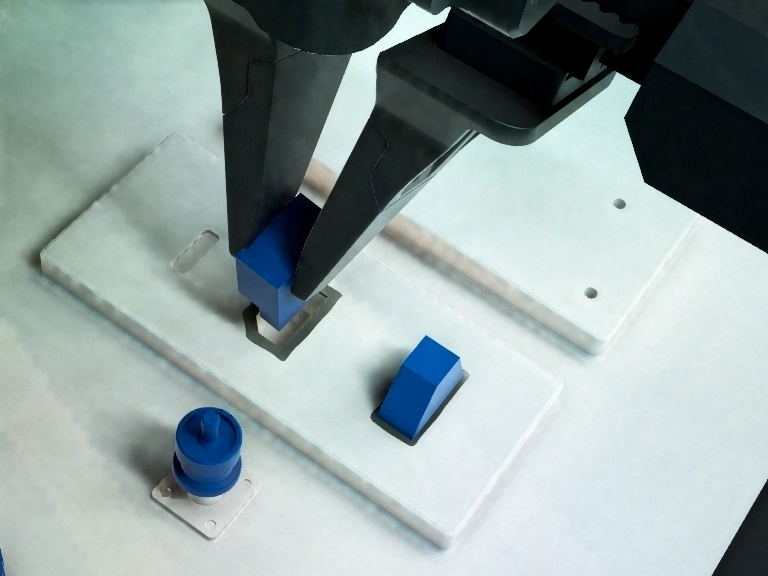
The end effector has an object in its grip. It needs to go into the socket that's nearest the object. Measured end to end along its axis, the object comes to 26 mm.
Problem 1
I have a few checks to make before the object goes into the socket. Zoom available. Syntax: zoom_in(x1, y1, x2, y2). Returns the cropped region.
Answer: zoom_in(150, 180, 350, 380)
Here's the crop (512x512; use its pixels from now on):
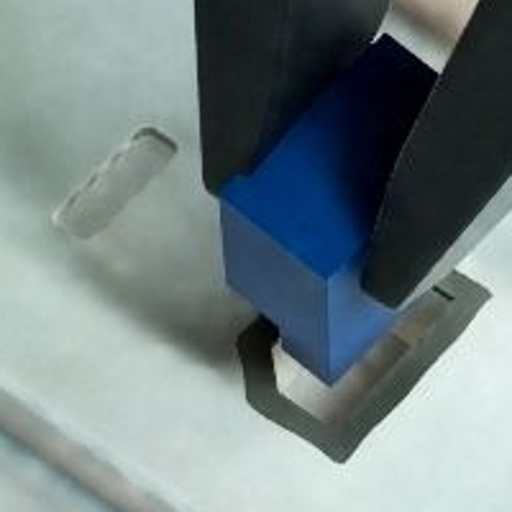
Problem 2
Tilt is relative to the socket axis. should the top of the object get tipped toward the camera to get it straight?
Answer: no
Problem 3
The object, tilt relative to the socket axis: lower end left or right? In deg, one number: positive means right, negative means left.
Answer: +3.5
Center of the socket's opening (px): [351, 334]
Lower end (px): [358, 299]
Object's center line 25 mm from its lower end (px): [360, 163]
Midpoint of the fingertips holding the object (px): [343, 242]
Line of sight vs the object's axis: 27.0 degrees
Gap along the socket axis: 6 mm
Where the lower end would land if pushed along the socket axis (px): [353, 338]
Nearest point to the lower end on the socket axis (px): [357, 295]
